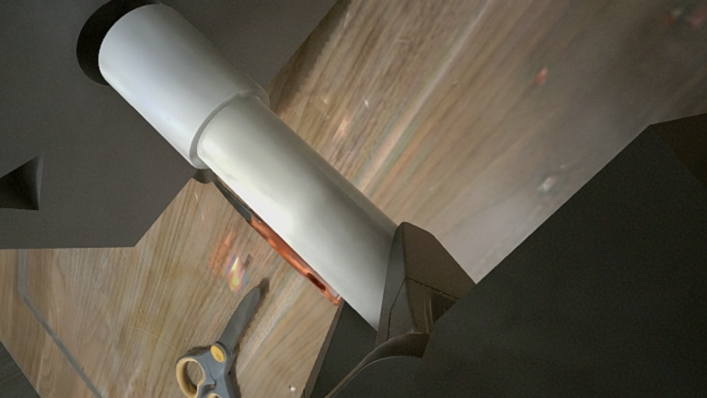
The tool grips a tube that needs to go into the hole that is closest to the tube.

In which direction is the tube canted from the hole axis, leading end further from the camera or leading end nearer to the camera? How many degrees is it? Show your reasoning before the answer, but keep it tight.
If it were straight, the tube would be seen about 47° from end-on
It's seen about 51° from end-on
Its rear end leans 51 - 47 = 4° further from the camera, so its leading end points nearer to the camera
Answer: Nearer, 4°
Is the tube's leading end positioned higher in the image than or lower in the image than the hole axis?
Higher
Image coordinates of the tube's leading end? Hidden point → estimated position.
x=144, y=48
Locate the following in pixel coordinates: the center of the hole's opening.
x=128, y=42
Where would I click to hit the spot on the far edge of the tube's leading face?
x=167, y=70
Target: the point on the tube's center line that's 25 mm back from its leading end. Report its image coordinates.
x=192, y=93
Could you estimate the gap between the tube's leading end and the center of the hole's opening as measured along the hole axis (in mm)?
6.2 mm
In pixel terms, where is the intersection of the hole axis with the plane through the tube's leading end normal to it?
x=139, y=53
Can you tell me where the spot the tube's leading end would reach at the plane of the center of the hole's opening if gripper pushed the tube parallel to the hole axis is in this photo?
x=133, y=37
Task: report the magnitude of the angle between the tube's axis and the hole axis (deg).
4°
